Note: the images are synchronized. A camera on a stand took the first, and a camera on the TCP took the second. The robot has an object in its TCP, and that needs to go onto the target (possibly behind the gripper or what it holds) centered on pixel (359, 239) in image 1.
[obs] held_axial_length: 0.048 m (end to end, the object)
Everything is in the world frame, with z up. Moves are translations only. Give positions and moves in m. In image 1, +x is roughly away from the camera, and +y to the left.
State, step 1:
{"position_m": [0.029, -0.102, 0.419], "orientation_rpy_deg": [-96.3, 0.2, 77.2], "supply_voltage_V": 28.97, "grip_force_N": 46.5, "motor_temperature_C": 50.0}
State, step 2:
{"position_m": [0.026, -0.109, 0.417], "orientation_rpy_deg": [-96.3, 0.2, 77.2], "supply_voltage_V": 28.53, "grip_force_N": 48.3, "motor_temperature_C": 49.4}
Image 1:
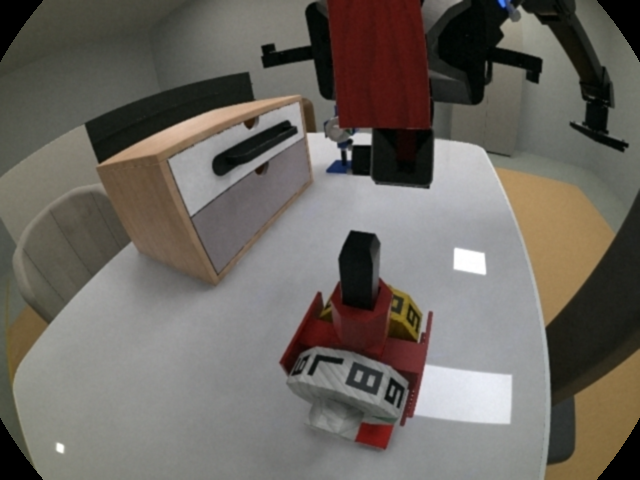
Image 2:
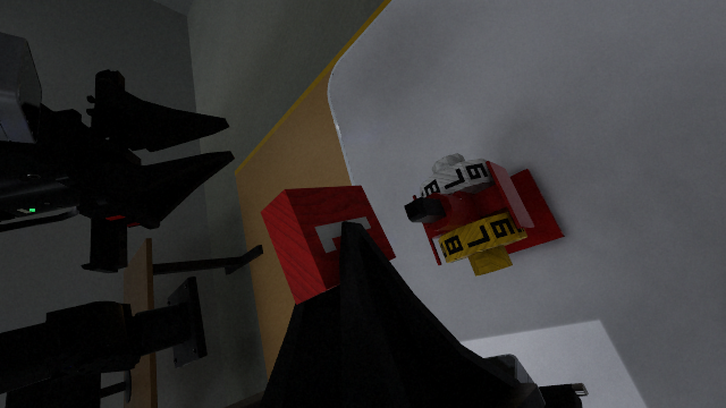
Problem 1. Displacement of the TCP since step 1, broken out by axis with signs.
[-0.003, -0.007, -0.002]
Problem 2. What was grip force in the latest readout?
48.3 N
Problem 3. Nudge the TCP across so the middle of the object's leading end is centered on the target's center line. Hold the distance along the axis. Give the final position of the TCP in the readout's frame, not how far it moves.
[0.021, -0.098, 0.417]
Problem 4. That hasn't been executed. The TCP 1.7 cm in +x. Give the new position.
[0.043, -0.109, 0.417]
